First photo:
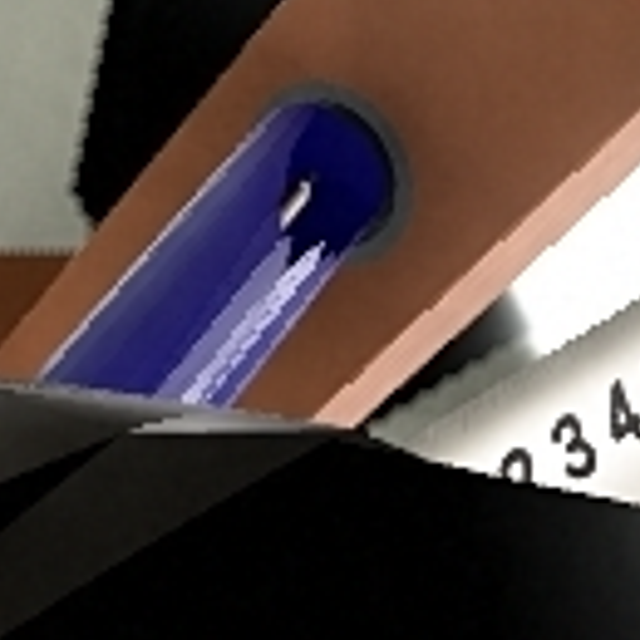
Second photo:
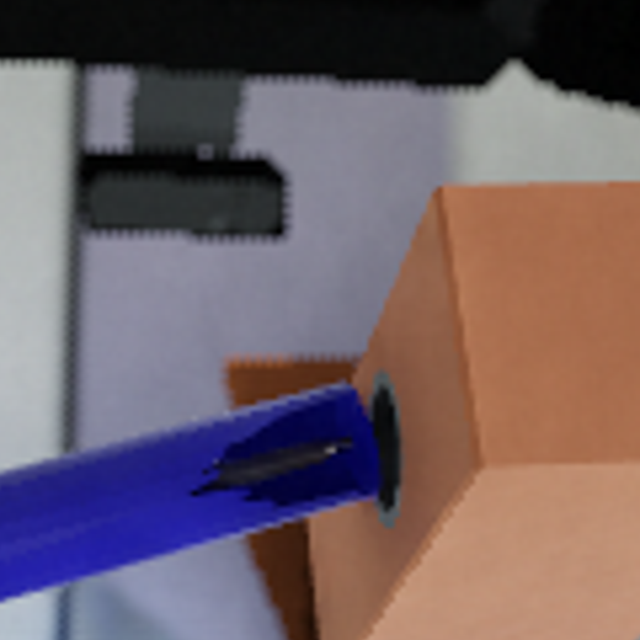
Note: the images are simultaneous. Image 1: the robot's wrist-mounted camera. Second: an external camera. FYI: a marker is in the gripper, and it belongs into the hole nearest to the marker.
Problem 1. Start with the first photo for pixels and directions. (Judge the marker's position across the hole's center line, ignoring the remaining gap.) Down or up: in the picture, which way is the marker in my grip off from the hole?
up
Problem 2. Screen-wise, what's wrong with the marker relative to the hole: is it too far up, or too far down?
It's too far up on the screen.
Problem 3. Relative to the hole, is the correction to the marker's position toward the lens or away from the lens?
Away from the lens
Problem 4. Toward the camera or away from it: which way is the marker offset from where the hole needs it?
Toward
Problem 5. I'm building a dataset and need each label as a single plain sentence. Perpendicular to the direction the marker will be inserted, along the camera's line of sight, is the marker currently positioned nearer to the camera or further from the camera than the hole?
It is positioned nearer to the camera.
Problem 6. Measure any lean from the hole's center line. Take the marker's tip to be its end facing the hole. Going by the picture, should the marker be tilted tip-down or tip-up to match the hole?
tip-down
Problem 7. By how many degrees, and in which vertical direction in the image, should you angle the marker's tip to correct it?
13° down
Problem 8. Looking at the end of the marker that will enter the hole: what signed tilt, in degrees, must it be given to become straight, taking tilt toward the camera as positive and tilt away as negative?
5°
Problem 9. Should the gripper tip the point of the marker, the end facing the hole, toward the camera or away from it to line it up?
Toward the camera
